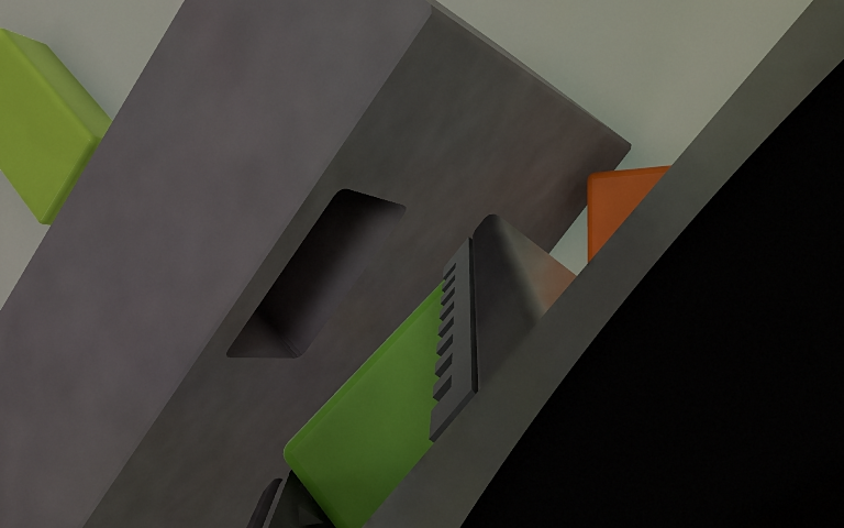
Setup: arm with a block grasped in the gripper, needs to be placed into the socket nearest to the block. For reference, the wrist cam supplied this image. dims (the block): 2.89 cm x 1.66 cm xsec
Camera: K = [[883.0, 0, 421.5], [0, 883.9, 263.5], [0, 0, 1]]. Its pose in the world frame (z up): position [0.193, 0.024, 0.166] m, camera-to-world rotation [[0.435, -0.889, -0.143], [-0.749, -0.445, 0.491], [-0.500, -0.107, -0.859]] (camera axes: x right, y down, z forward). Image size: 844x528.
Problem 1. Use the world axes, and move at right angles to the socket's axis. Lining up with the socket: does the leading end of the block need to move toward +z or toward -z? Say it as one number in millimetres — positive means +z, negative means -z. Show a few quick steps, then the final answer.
Move to the right ≈ 0.1 mm, along [0.91, -0.19, -0.37]
Move away from the viewer ≈ 17.3 mm, along [-0.37, 0.08, -0.93]
z: 0.1 × -0.37 + 17.3 × -0.93 = -16.1 mm
So: -16.1
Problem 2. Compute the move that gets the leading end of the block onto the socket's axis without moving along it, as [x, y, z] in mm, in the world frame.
[-6.3, 1.3, -16.1]
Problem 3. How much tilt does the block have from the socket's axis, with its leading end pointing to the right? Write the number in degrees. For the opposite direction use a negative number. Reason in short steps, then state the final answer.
Leading end at [398, 366]
10 mm back along its center line: [456, 430]
If it were straight, that would be at [457, 429]
The difference has a component of 2.0 px to the left
At about 9.41 px/mm, that's 2.0 / 9.41 = 0.2 mm
Its rear end leans asin(0.2 / 10) = 1° that way, so its leading end points to the right
So: 1
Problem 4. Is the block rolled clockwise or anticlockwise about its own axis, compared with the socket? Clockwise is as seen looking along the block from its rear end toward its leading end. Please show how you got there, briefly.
Across its leading end, its midline runs from [310, 457] to [488, 273]
Matched to the socket, that would run from [326, 457] to [476, 267]
So it's rolled about 13° clockwise
So: Clockwise
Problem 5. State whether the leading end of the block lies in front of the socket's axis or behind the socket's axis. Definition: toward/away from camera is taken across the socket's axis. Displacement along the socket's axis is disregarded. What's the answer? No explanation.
In front
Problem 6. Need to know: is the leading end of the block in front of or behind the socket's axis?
In front
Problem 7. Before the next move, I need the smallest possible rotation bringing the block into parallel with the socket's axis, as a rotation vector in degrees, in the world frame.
[0, 0, 1]
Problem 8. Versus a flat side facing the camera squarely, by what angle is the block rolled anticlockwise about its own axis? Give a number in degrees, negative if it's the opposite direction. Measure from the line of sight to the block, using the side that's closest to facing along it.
10
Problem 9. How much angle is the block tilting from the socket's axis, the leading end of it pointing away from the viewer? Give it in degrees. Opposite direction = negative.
0
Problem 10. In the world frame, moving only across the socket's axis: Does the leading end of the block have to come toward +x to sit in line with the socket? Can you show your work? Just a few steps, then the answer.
Move to the right ≈ 0.1 mm, along [0.91, -0.19, -0.37]
Move away from the viewer ≈ 17.3 mm, along [-0.37, 0.08, -0.93]
x: 0.1 × 0.91 + 17.3 × -0.37 = -6.3 mm
So: No
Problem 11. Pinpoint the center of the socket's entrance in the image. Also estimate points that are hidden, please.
[318, 280]
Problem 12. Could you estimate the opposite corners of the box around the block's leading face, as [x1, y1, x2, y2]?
[273, 252, 508, 462]
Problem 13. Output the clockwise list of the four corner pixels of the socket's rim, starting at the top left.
[340, 186], [409, 206], [300, 358], [222, 357]
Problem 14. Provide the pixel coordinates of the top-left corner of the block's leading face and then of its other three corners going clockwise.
[464, 252], [508, 291], [343, 462], [273, 451]
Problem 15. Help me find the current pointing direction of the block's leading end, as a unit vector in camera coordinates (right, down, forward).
[-0.63, -0.64, 0.45]
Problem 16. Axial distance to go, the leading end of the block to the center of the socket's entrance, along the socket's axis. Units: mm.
25.5 mm
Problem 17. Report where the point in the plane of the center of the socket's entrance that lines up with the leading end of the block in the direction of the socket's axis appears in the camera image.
[270, 228]
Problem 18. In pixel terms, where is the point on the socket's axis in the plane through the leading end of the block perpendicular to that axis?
[434, 404]
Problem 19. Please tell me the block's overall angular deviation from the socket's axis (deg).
1°
